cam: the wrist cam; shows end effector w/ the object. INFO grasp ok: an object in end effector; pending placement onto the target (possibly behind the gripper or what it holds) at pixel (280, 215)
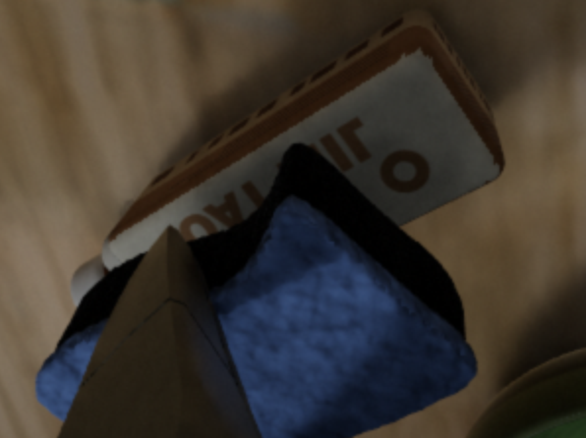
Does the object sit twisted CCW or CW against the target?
It sits twisted 7° CCW.
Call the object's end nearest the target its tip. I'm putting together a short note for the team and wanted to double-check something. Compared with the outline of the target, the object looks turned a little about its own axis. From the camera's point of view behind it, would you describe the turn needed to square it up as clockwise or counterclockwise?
Clockwise
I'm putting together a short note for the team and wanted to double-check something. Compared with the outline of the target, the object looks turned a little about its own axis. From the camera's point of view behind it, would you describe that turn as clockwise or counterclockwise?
Counterclockwise
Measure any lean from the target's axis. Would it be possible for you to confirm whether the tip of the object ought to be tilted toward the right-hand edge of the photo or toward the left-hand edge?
It ought to be tilted toward the right-hand edge.
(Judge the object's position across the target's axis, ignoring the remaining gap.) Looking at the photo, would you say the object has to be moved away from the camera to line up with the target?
No
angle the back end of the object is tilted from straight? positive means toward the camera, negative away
+2°
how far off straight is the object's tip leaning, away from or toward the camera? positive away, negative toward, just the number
+2°
